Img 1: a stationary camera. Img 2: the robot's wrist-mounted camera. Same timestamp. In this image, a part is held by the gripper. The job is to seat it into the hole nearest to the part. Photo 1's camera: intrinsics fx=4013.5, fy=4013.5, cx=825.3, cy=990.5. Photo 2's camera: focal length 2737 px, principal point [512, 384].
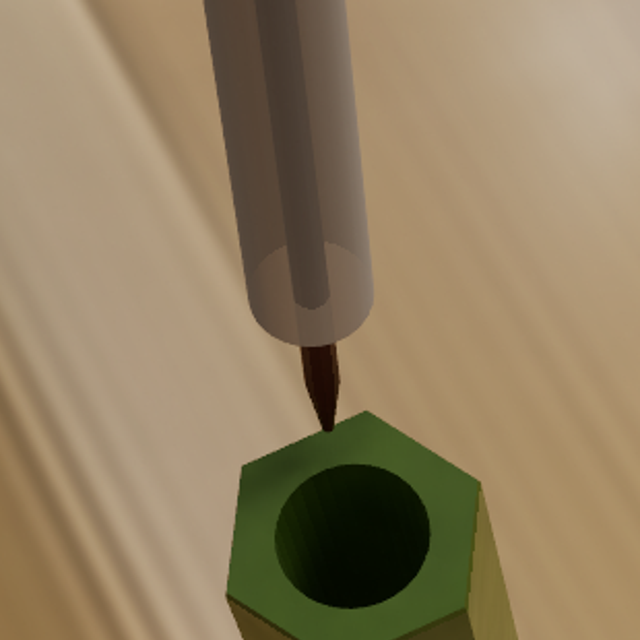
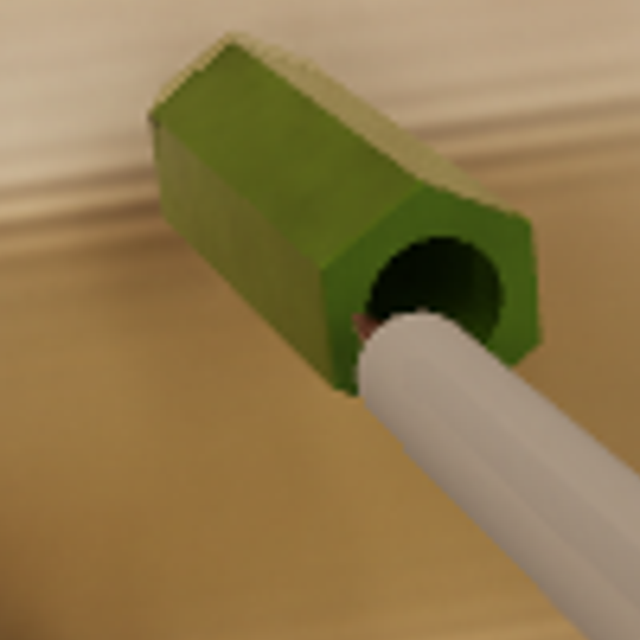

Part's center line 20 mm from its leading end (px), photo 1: [306, 257]
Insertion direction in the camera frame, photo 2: [-0.39, -0.33, 0.86]
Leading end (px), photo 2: [357, 317]
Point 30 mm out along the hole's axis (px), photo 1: [289, 339]
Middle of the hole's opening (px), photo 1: [352, 536]
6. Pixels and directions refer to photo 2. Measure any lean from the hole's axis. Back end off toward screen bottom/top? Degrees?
Toward screen top, 5.8°
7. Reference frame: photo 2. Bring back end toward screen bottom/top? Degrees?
Toward screen bottom, 5.8°
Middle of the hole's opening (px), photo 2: [435, 306]
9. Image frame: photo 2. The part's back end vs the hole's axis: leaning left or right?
Left
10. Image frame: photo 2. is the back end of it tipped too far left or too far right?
left
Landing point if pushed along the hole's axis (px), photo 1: [333, 443]
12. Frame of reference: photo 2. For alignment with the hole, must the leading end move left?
No
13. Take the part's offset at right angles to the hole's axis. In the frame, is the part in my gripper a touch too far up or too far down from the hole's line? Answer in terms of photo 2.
up
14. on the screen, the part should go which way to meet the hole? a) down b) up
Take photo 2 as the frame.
a
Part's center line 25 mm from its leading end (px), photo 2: [455, 408]
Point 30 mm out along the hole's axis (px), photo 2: [608, 453]
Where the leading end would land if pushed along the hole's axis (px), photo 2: [344, 306]
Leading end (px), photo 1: [327, 427]
